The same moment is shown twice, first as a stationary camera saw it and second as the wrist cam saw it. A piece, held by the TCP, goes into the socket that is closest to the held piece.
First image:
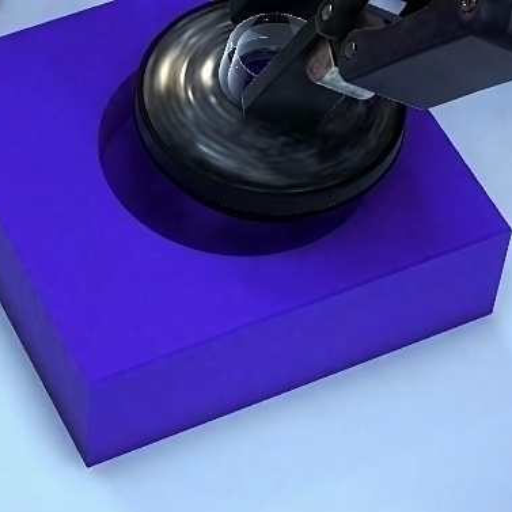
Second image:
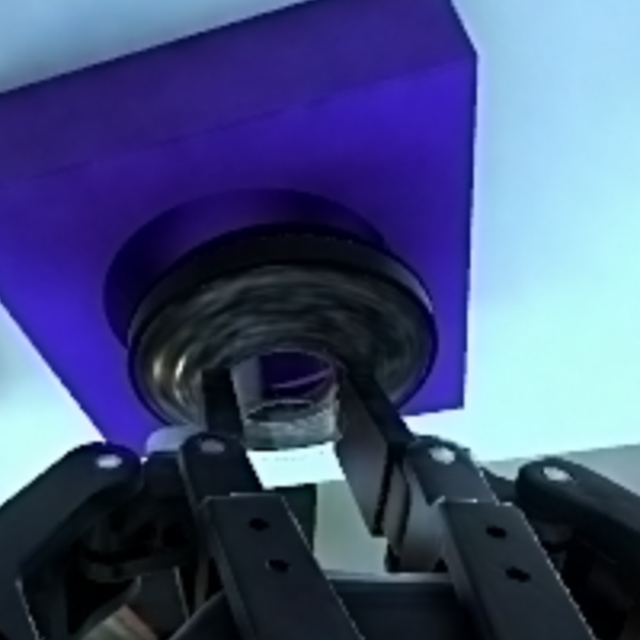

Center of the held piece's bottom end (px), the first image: (267, 127)
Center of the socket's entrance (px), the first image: (238, 144)
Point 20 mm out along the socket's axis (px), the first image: (242, 99)
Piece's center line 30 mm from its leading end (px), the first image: (277, 57)
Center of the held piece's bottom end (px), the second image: (274, 324)
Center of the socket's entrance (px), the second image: (248, 304)
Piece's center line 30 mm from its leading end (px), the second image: (285, 419)
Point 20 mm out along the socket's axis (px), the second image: (253, 361)
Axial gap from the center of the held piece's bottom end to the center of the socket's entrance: 13 mm
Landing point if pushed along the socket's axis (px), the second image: (270, 288)
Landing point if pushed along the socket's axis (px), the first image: (264, 156)
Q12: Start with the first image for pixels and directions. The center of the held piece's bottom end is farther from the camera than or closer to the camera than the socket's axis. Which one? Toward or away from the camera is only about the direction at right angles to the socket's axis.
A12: Closer
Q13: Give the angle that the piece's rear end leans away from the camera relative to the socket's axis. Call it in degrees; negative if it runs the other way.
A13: 0
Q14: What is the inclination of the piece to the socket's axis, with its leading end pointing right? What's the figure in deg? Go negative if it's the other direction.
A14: -1
